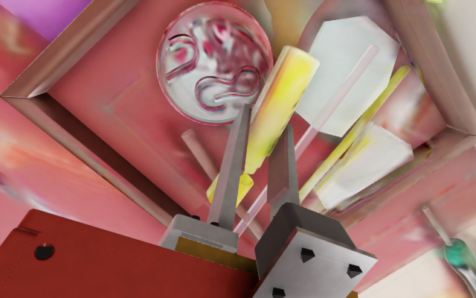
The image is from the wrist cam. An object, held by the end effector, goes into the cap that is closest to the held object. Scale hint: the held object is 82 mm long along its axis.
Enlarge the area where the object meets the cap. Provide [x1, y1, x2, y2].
[190, 50, 330, 190]
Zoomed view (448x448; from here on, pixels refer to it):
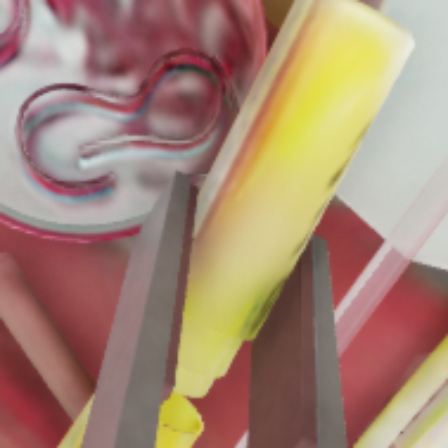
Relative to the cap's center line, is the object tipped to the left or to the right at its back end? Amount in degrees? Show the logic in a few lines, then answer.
Leading end at [171, 374]
50 mm back along its center line: [280, 165]
If it were straight, that would be at [308, 181]
The difference has a component of 32.3 px to the left
At about 5.01 px/mm, that's 32.3 / 5.01 = 6.4 mm
Its back end leans asin(6.4 / 50) = 7° that way, so its leading end points to the right
So: 7° left
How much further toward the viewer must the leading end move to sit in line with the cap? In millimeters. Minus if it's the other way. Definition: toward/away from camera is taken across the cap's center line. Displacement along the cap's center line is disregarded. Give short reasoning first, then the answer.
Leading end at [171, 374], cap at [157, 398]
Gap along the axis ≈ 6.5 mm
Pushed straight in, it lands at [155, 397]
Its miss has a component of 0.6 px toward the viewer
Scale that way ≈ 1.67 px/mm
Offset = 0.6 / 1.67 = 0.4 mm
So: -0.4
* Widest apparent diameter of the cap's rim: 96 px
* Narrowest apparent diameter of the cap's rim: 35 px
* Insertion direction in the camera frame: [-0.54, 0.79, 0.29]
